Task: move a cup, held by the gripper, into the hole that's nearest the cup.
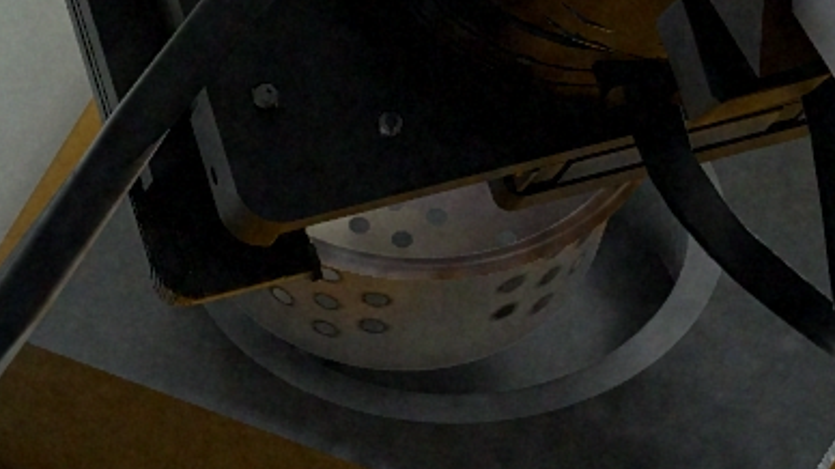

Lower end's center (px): (393, 204)
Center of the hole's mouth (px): (454, 223)
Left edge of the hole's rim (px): (219, 223)
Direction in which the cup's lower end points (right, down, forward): [-0.05, 0.60, 0.80]
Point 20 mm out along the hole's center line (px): (454, 124)
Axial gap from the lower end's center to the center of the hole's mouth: 5.2 mm
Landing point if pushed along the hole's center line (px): (393, 229)

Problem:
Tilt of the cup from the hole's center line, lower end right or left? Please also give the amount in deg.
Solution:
Left, 4°

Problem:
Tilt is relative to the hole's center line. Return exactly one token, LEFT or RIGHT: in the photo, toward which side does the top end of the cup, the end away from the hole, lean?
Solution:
RIGHT

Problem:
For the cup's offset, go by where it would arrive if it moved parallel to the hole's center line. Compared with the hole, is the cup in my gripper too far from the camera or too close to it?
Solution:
It's too close to the camera.

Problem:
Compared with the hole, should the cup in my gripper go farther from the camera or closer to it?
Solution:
It should go farther from the camera.

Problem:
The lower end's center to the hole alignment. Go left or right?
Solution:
Right

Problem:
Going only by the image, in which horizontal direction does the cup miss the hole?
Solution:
Leftward

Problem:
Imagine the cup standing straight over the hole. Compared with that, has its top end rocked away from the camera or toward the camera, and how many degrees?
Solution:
Toward the camera, 10 degrees.

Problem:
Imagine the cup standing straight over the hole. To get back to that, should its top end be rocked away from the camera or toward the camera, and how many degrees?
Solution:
Away from the camera, 10 degrees.
